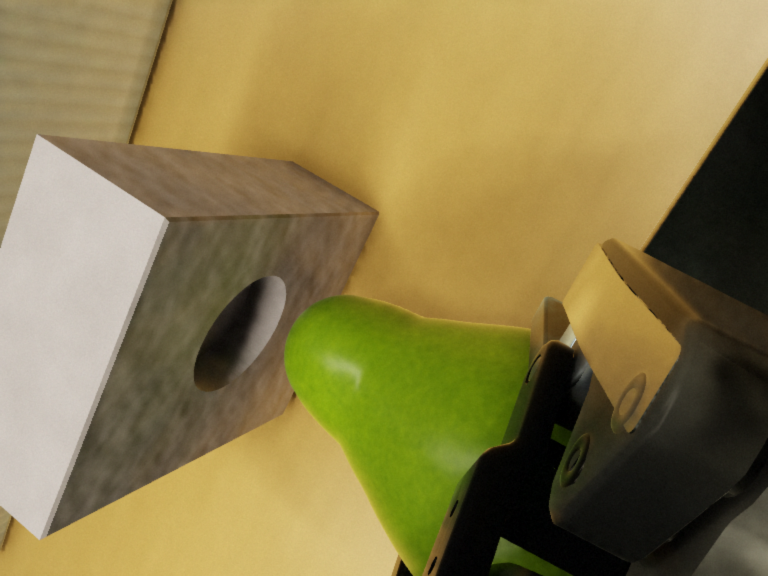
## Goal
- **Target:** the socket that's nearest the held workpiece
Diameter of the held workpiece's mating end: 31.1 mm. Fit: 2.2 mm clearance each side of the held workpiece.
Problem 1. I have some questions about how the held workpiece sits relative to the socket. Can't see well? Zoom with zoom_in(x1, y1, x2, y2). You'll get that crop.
zoom_in(120, 150, 540, 570)
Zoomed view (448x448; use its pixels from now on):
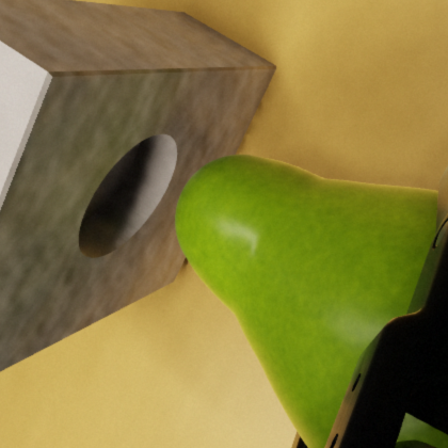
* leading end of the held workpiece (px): (192, 186)
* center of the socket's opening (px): (130, 196)
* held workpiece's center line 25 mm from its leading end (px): (275, 242)
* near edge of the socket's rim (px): (102, 180)
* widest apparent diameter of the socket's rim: 147 px
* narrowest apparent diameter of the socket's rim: 59 px
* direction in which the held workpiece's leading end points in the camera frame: [-0.81, -0.51, 0.30]
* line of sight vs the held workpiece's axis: 69°
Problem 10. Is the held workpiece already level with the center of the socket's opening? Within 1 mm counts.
no
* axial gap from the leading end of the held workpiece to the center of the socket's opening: 12.5 mm
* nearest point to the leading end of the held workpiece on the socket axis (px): (169, 223)
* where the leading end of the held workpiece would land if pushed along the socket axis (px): (152, 160)
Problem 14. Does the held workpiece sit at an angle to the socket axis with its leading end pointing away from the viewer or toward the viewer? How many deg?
1° away
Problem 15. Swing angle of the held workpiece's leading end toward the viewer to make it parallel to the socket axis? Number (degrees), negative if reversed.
1
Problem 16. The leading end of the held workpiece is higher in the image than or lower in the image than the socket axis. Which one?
higher
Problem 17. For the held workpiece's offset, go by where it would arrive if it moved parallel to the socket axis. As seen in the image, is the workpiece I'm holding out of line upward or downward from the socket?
upward
